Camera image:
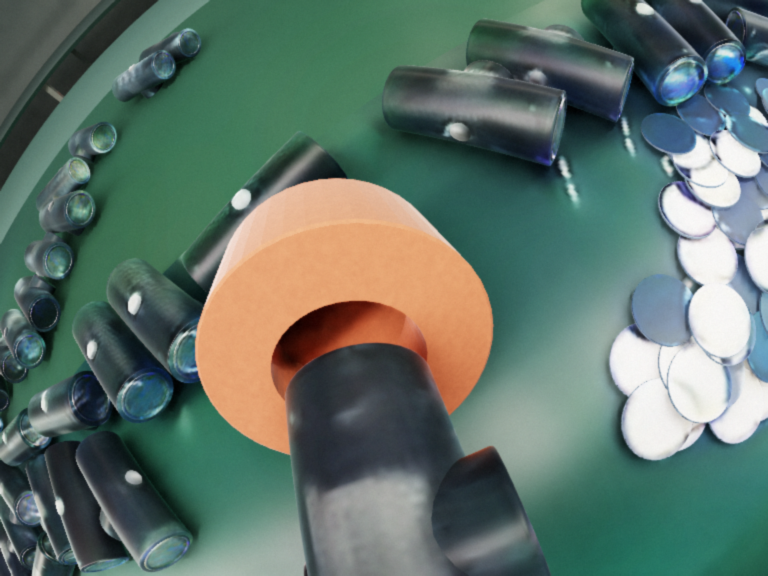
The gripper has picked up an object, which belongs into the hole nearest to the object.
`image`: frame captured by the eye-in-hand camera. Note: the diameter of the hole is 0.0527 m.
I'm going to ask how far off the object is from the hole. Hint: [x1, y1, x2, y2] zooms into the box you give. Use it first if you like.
[110, 156, 530, 576]
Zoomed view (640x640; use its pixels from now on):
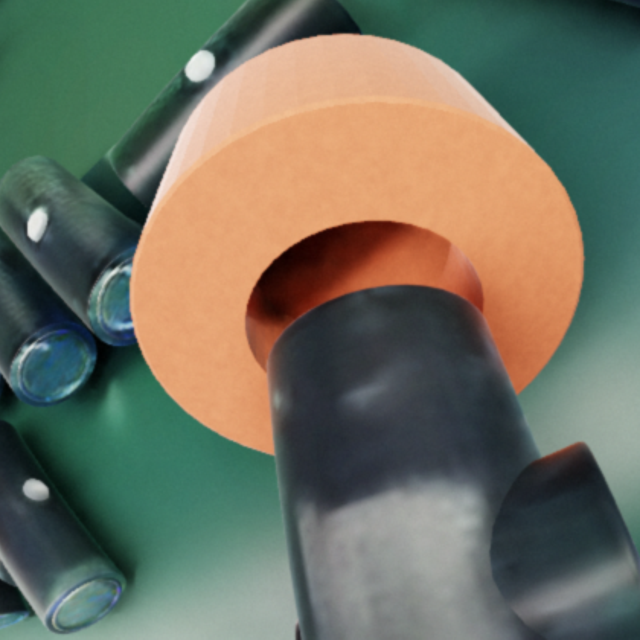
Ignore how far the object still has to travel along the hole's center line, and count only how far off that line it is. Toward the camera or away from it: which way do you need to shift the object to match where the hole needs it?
Toward
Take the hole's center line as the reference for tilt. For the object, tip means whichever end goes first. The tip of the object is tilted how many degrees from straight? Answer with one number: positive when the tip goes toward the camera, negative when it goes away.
+10.5°
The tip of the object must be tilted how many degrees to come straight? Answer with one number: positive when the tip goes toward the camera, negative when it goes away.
-10.5°
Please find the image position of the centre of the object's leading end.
[378, 356]
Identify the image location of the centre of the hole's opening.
[367, 325]
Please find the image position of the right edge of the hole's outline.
[483, 298]
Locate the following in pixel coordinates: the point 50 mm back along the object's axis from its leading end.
[438, 587]
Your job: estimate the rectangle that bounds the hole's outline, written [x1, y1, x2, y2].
[244, 220, 483, 405]
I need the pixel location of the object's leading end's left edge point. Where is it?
[270, 379]
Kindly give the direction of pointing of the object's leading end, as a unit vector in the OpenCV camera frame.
[-0.23, -0.62, 0.75]
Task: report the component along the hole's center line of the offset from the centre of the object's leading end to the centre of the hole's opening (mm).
7.7 mm
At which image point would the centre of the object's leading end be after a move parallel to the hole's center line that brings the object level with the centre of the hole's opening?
[373, 332]
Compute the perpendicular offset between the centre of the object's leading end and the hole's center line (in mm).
2.7 mm
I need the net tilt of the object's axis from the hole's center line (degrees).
10.5 degrees
